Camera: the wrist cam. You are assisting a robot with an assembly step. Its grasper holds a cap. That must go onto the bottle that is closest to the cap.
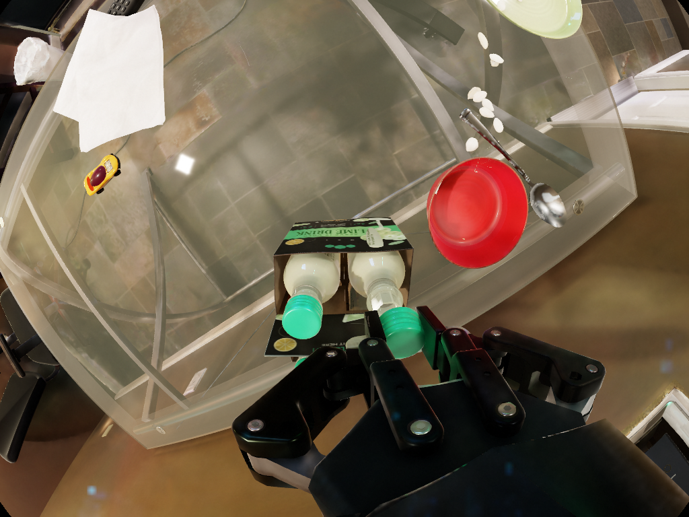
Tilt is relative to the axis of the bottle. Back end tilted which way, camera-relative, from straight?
Away from the camera.
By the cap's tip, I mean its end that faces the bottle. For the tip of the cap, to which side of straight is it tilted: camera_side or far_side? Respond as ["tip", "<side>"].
["tip", "camera_side"]
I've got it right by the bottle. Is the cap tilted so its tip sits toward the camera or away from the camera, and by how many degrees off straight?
Tip toward the camera, 11°
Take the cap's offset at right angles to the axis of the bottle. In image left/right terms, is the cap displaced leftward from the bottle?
No
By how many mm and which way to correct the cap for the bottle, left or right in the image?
4.3 mm left
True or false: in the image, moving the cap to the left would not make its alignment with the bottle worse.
True
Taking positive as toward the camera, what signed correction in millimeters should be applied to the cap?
-4.5 mm
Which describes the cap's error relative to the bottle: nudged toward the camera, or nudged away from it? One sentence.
It's nudged toward the camera.
